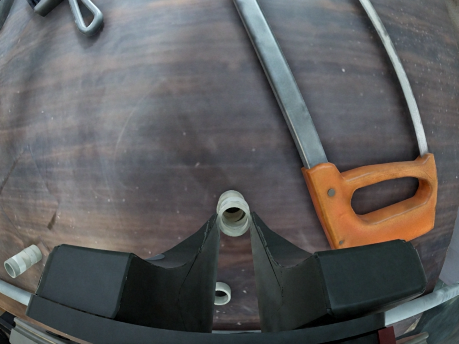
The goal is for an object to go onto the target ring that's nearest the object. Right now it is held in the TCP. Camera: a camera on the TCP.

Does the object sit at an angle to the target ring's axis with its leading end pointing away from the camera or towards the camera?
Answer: away
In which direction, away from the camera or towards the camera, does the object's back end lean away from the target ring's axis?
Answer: towards
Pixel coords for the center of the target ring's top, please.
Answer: (234, 215)
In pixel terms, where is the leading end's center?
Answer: (234, 217)
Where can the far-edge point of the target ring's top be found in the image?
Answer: (234, 229)
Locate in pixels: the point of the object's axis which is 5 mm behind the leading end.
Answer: (234, 218)
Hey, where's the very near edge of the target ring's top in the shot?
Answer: (234, 200)
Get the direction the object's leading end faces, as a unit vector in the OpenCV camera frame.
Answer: [0.04, -0.02, 1.00]
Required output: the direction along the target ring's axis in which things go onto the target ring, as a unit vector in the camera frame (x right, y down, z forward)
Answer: [0.02, -0.17, 0.99]
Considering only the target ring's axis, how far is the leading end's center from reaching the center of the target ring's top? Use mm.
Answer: 2.2 mm
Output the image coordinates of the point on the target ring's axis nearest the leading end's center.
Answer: (234, 216)
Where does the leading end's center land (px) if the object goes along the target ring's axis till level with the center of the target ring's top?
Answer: (234, 216)
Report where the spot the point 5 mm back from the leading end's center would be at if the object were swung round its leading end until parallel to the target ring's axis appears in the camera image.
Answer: (234, 219)
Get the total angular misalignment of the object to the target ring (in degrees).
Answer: 9.1 degrees
